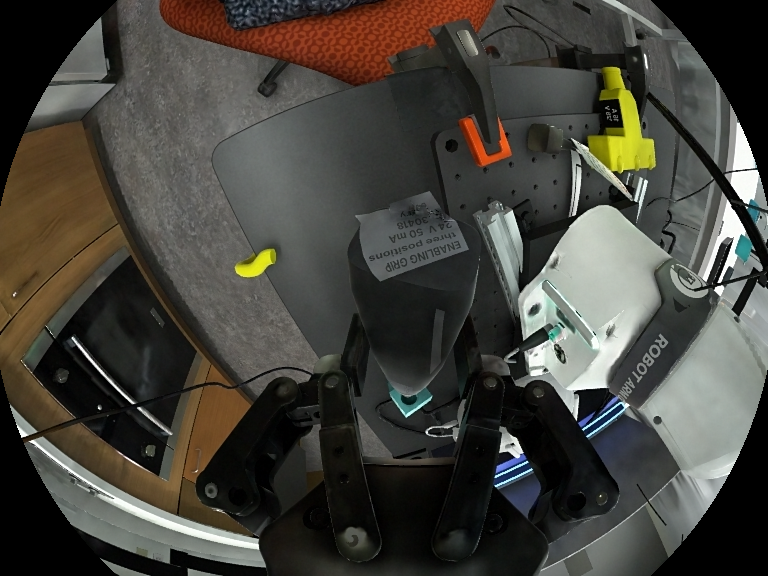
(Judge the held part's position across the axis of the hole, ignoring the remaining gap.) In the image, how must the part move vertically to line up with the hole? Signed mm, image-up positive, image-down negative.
-2.7 mm

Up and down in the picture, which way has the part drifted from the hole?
Up

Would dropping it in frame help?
Yes
